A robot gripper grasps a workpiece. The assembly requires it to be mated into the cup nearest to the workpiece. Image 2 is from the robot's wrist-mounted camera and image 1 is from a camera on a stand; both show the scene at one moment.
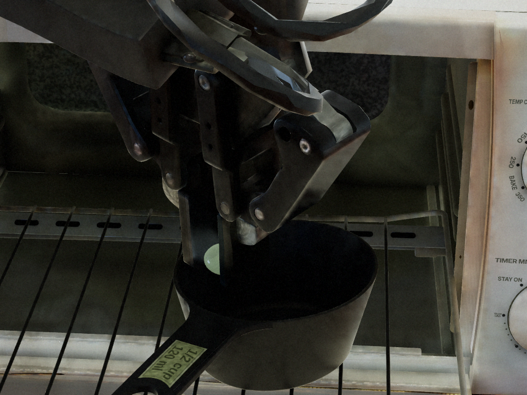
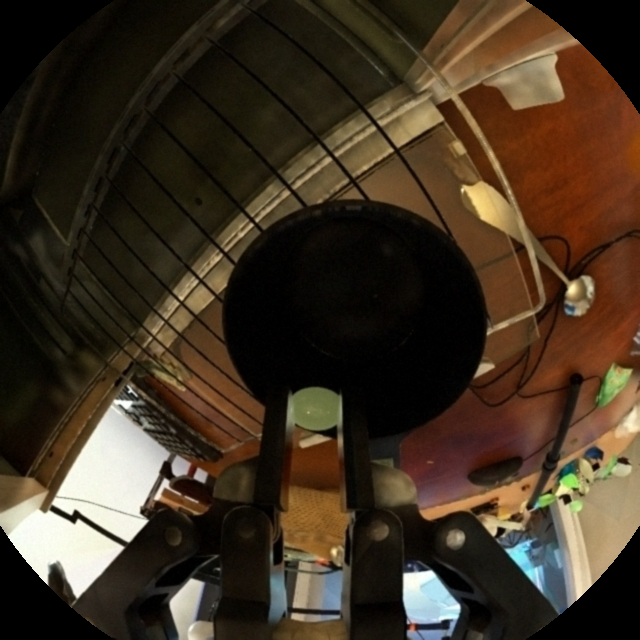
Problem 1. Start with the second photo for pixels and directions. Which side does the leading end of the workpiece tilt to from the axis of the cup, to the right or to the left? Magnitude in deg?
5 deg left
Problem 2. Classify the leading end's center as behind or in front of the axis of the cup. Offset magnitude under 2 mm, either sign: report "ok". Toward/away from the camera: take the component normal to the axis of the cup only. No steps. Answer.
behind
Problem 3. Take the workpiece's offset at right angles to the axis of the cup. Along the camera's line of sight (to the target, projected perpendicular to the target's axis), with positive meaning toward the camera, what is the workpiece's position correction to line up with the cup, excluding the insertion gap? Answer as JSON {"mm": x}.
{"mm": 17.5}
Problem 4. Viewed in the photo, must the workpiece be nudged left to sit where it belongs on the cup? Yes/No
No
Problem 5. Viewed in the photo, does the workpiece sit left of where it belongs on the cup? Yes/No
Yes
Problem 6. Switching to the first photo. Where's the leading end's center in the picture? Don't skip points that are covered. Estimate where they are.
(226, 267)
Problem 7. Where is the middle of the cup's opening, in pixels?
(276, 267)
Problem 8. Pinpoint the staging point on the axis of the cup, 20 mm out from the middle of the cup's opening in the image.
(277, 224)
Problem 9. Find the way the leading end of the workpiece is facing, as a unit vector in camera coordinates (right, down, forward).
[-0.08, 0.88, 0.47]
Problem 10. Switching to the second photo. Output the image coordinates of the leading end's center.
(316, 401)
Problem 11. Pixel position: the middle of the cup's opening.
(357, 362)
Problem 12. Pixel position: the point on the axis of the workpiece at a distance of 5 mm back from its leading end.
(316, 412)
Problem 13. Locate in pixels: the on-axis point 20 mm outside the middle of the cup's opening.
(357, 416)
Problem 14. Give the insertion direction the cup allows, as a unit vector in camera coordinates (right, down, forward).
[0.10, -0.55, 0.83]
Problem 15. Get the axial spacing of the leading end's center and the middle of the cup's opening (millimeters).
2.3
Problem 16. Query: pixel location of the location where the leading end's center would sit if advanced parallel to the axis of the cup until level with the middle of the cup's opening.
(317, 396)
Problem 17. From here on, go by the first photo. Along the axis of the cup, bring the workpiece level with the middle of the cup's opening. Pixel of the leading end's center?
(226, 272)
